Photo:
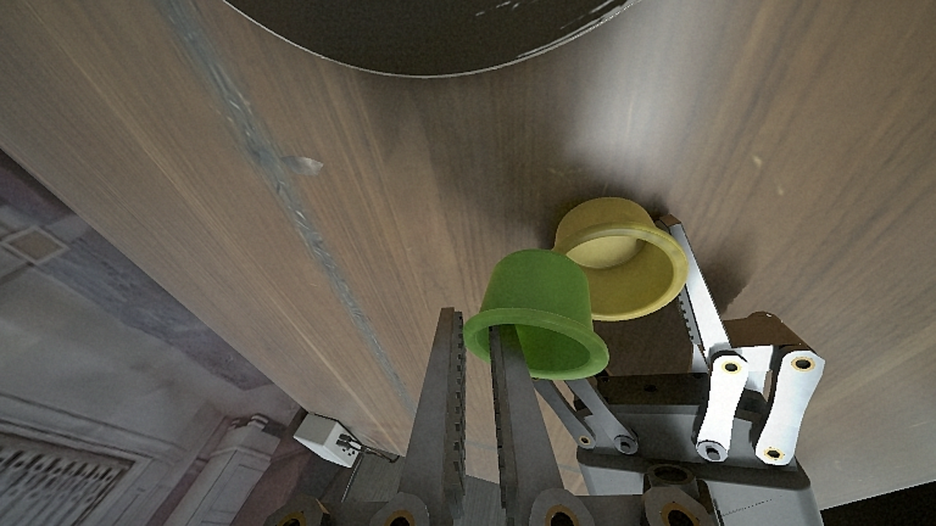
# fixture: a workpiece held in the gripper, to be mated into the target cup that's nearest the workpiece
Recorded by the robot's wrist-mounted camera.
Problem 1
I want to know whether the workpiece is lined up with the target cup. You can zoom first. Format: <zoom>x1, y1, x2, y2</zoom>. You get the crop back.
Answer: <zoom>310, 60, 730, 480</zoom>
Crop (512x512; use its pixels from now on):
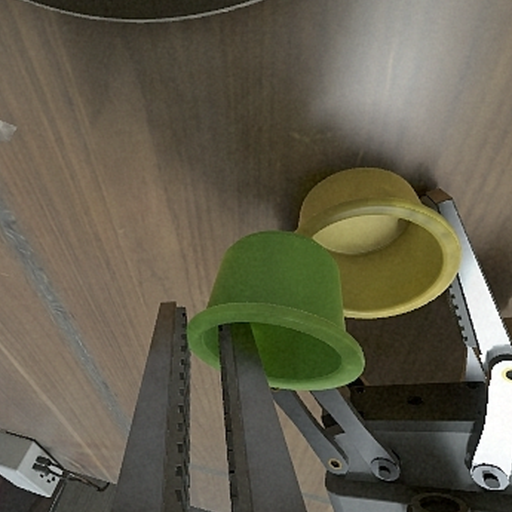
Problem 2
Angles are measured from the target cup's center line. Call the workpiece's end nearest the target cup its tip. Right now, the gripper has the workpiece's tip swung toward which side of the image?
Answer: Right
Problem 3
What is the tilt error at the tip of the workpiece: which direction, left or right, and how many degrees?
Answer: Right, 3°
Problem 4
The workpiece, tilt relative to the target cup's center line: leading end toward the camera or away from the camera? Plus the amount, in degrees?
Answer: 9° toward
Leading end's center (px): (278, 265)
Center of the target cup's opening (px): (365, 269)
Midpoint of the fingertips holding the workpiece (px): (203, 334)
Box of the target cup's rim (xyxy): [296, 217, 444, 312]
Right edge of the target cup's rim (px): (444, 268)
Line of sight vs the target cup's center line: 44°
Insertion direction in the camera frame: [0.24, -0.65, 0.72]
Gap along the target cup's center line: 4.6 mm
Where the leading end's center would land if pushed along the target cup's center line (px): (279, 256)
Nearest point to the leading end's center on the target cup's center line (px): (367, 279)
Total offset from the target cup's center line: 29.4 mm
